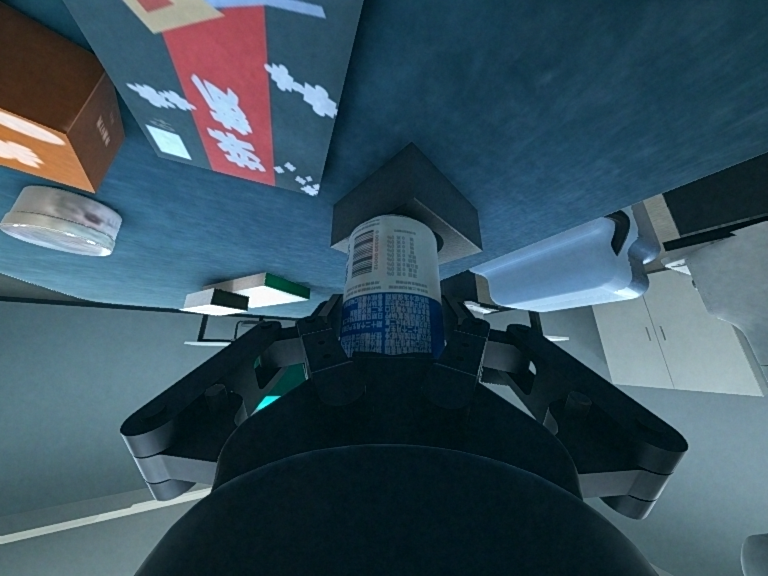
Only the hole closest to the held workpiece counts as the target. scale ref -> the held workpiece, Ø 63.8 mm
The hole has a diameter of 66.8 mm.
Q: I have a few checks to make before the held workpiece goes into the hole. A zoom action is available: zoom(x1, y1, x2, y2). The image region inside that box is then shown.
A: zoom(210, 100, 510, 400)
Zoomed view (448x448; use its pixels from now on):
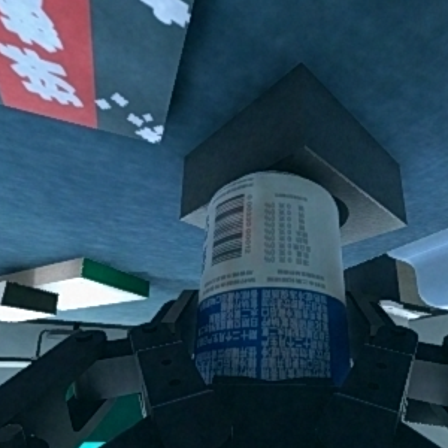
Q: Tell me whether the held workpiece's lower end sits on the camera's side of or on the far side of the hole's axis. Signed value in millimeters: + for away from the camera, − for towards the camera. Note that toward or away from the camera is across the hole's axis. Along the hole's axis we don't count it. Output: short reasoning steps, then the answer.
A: Leading end at (272, 202), hole at (290, 220)
Gap along the axis ≈ 5.1 mm
Pushed straight in, it lands at (271, 194)
Its miss has a component of 26.5 px towards the camera
Scale that way ≈ 0.9 px/mm
Offset = 26.5 / 0.9 = 29.4 mm
Final answer: -29.4
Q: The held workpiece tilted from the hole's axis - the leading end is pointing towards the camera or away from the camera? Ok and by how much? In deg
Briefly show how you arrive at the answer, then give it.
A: If it were straight, the held workpiece would be seen about 60° from end-on
It's seen about 55° from end-on
Its back end leans 60 - 55 = 5° towards the camera, so its leading end points away from the camera
Final answer: away, 5°
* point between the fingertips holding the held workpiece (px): (271, 310)
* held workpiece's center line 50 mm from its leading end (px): (271, 296)
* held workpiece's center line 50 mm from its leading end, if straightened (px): (272, 299)
